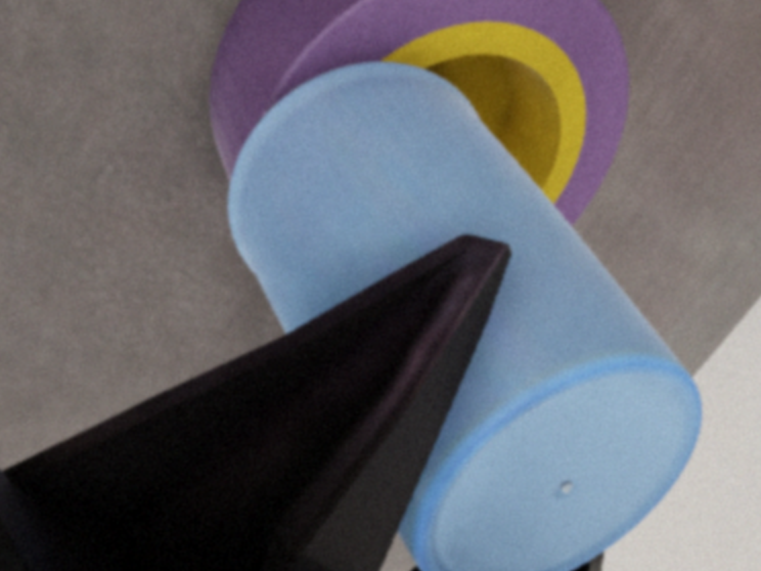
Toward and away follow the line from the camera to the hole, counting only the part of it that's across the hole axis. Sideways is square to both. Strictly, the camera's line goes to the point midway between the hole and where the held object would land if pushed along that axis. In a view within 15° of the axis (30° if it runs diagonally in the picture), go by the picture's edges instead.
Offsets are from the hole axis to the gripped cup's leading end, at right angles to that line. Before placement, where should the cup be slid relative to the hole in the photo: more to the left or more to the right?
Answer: It should be slid more to the right.

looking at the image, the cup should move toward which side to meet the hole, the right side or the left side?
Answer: the right side

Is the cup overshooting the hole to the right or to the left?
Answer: left

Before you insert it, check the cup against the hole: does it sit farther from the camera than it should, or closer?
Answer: Closer

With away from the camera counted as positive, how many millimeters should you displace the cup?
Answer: 22 mm

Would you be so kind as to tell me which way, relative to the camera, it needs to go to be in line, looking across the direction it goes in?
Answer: Away from the camera

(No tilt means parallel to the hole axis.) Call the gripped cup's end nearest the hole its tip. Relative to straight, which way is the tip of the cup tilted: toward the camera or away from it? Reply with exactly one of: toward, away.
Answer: away

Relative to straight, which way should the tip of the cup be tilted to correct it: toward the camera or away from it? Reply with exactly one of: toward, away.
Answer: toward
